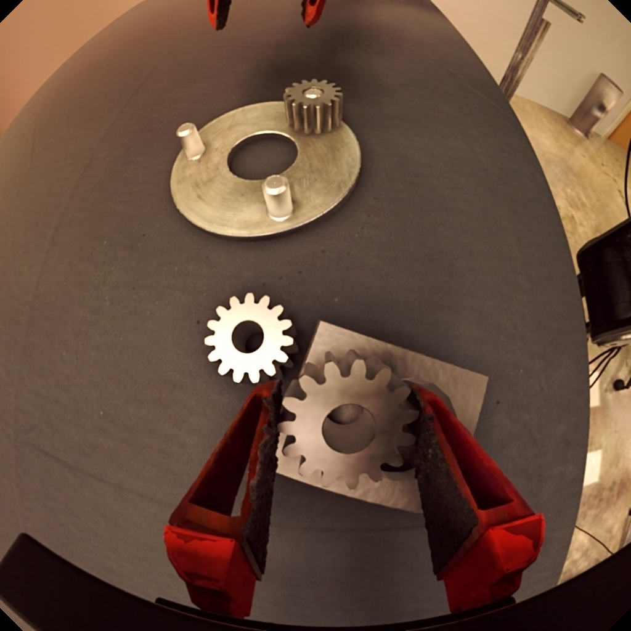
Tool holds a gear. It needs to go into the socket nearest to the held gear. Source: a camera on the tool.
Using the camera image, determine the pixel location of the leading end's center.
(343, 405)

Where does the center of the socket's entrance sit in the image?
(409, 430)

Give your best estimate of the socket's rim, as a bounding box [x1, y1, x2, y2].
[357, 377, 456, 480]

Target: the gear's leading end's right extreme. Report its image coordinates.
(399, 403)

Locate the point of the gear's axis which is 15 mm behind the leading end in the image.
(346, 418)

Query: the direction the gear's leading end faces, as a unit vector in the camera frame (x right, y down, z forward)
[0.03, 0.01, 1.00]

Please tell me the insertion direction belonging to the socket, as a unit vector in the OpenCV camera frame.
[0.02, 0.26, 0.96]

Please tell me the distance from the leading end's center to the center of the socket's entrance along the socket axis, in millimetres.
7

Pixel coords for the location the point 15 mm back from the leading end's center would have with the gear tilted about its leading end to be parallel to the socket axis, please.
(347, 406)

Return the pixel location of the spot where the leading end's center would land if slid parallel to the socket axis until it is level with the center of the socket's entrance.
(342, 404)

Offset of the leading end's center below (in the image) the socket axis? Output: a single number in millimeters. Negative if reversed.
-12

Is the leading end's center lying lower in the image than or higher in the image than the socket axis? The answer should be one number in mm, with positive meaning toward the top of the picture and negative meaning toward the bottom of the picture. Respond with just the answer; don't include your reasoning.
12

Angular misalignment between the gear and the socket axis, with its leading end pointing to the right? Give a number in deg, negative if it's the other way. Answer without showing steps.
1

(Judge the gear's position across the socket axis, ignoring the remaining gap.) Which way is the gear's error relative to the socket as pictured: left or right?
Left

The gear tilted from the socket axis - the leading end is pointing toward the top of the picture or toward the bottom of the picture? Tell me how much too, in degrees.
14° up

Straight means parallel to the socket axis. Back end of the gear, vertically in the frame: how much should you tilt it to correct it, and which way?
14°, up
